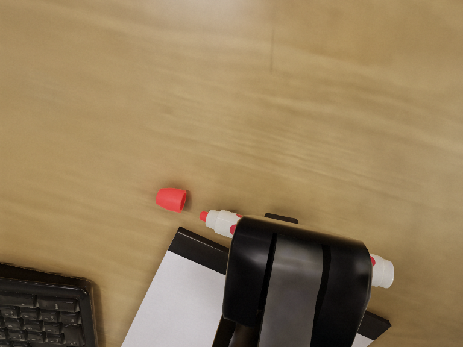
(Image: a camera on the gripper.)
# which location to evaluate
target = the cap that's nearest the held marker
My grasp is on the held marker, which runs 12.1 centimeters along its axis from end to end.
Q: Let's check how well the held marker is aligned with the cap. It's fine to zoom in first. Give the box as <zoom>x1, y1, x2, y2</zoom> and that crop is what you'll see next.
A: <zoom>160, 150, 270, 260</zoom>
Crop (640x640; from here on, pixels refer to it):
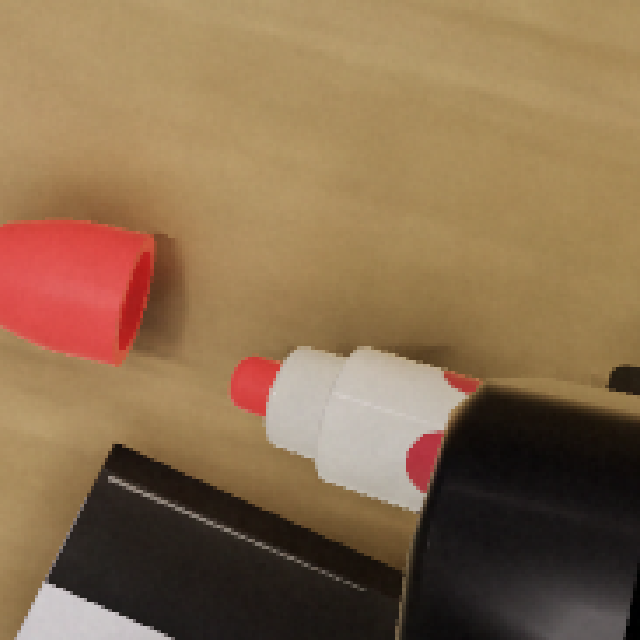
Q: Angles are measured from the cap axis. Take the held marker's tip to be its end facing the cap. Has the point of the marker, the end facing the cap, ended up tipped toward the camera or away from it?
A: Away from it
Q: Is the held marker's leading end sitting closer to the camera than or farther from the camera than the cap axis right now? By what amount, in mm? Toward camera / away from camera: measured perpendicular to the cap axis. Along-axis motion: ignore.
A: Can't tell exactly from this view: probably between 11.0 mm closer and 0.0 mm. I'd look again from closer, or from another side.
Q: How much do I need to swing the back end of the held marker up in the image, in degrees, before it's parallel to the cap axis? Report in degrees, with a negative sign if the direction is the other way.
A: 4
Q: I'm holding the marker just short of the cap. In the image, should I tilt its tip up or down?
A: Down
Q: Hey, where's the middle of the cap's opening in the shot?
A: [134, 300]
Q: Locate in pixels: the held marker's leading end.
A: [237, 378]
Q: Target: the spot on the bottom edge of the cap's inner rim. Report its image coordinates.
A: [121, 351]
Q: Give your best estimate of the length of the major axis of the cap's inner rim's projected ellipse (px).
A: 104
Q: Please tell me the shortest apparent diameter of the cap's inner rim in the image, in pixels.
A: 19
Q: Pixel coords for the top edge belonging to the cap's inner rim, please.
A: [148, 249]
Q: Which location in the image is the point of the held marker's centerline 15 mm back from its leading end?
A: [344, 412]
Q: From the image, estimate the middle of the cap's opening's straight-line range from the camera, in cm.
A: 17.1 cm
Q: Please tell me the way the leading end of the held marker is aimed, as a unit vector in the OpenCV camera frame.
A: [-0.92, -0.22, 0.31]
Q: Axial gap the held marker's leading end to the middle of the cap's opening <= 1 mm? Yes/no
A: no
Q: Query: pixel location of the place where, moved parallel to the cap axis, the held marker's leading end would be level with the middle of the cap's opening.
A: [116, 351]
